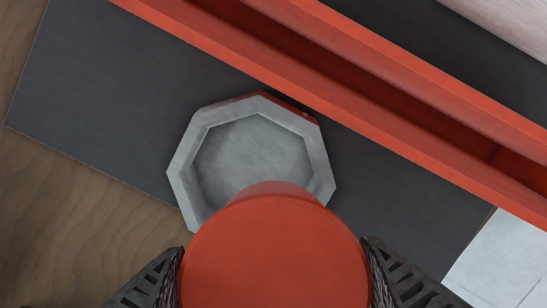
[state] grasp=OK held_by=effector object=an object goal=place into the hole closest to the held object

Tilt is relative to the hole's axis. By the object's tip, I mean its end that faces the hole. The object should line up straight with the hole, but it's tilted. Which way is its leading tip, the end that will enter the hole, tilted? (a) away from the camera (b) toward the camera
a
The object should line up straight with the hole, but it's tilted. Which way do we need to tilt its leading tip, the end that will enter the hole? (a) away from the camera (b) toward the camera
b
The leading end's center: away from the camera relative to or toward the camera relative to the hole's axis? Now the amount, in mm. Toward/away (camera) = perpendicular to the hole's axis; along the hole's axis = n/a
6 mm away
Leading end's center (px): (274, 236)
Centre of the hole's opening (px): (251, 179)
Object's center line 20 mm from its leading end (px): (274, 265)
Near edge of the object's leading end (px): (279, 179)
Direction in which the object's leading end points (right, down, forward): [0.00, -0.16, 0.99]
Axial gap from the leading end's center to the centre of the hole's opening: 30 mm
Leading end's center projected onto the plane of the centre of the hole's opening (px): (274, 197)
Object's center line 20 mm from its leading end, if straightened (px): (274, 273)
